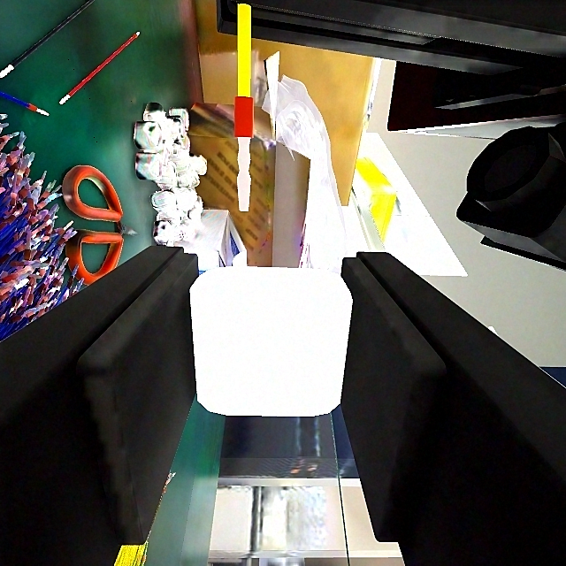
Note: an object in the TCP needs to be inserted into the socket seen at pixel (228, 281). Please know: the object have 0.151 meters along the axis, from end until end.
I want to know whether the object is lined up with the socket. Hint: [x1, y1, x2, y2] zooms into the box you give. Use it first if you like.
[60, 0, 400, 340]
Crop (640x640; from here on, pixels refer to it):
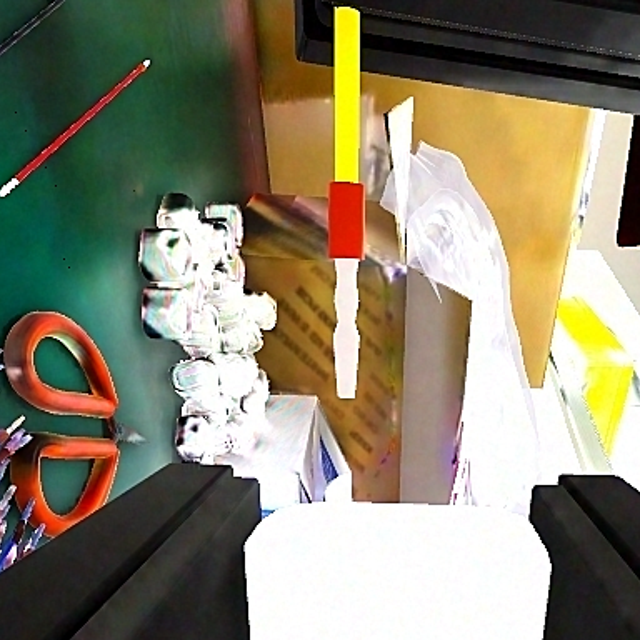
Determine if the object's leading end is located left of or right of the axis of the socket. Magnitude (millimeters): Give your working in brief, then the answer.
Leading end at [346, 397], socket at [317, 529]
Gap along the axis ≈ 12.7 mm
Pushed straight in, it lands at [347, 523]
Its miss has a component of 29.3 px right
Scale that way ≈ 10.04 px/mm
Offset = 29.3 / 10.04 = 2.9 mm
Answer: Right, 2.9 mm
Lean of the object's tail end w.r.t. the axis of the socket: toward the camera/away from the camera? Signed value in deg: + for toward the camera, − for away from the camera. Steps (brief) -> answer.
If it were straight, the object would be seen about 82° from end-on
It's seen about 81° from end-on
Its tail end leans 82 - 81 = 1° toward the camera, so its leading end points away from the camera
Answer: 1
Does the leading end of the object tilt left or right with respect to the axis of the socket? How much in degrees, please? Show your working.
Leading end at [346, 397]
20 mm back along its center line: [346, 152]
If it were straight, that would be at [344, 153]
The difference has a component of 2.2 px right
At about 12.17 px/mm, that's 2.2 / 12.17 = 0.2 mm
Its tail end leans asin(0.2 / 20) = 1° that way, so its leading end points left
Answer: Left, 1 deg
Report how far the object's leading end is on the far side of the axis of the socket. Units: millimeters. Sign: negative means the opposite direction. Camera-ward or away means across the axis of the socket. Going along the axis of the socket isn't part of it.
1.8
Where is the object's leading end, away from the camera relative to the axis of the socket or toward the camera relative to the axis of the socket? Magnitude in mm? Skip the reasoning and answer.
Away, 1.8 mm
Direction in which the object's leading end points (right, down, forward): [-0.05, 0.93, 0.37]
